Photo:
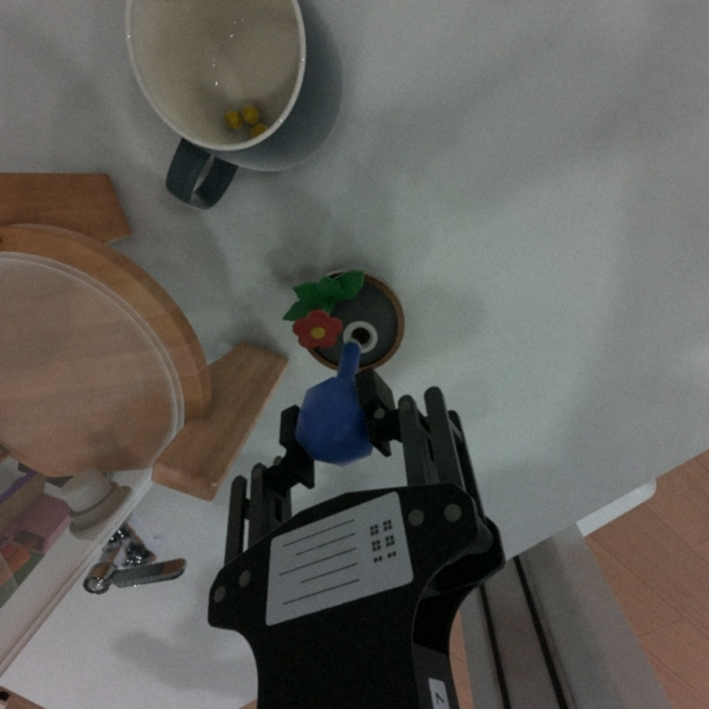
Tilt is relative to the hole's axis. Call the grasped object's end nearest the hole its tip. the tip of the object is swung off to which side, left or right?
left
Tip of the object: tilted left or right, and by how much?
Left by 2°
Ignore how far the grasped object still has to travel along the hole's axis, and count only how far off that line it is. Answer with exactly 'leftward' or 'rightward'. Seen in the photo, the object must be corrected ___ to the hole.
rightward
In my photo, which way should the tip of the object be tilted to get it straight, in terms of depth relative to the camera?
Away from the camera
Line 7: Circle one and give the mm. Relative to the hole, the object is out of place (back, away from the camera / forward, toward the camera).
Forward, toward the camera, 3.4 mm
